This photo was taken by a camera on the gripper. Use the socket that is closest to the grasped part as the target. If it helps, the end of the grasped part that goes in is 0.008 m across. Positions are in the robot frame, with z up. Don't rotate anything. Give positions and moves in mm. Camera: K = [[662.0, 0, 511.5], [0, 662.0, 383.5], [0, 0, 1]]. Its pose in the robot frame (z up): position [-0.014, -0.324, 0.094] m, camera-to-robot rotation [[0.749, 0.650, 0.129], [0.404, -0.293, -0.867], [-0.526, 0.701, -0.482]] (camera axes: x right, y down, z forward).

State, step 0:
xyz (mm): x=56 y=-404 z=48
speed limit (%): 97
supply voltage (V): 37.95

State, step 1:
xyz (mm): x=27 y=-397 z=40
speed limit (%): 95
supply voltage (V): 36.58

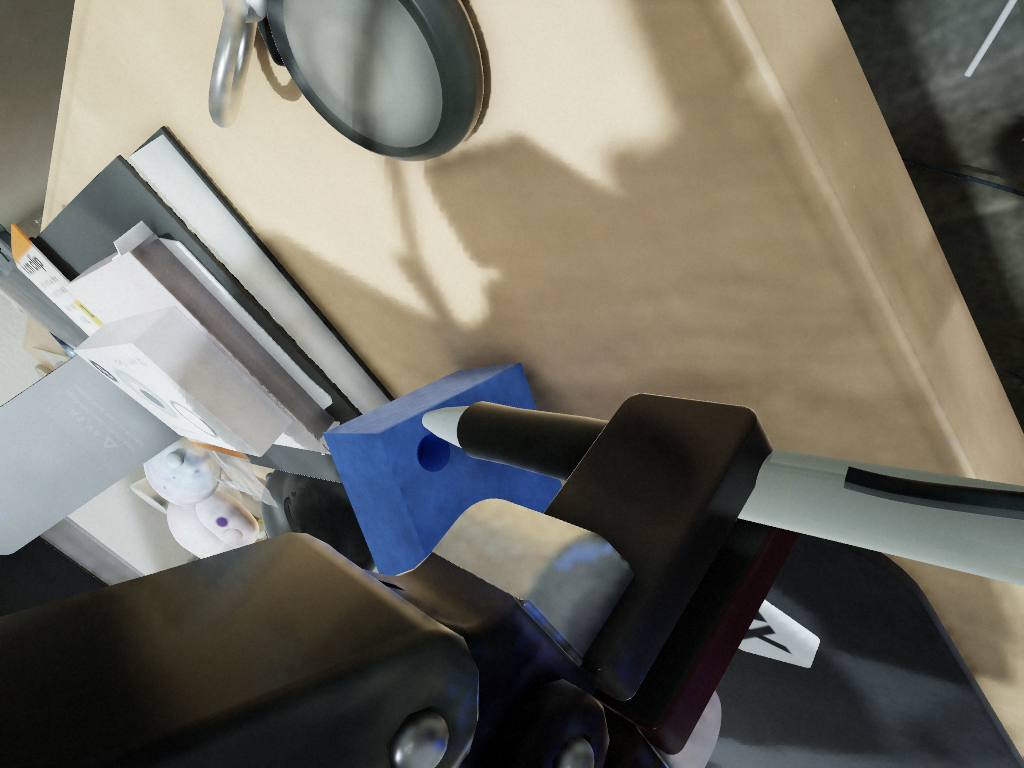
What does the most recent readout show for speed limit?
95%

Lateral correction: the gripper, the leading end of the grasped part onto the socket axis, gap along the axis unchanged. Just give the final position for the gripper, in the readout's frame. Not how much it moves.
x=34 y=-399 z=43

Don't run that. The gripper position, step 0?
x=56 y=-404 z=48

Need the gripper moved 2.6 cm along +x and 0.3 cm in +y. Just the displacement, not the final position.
x=26 y=3 z=0
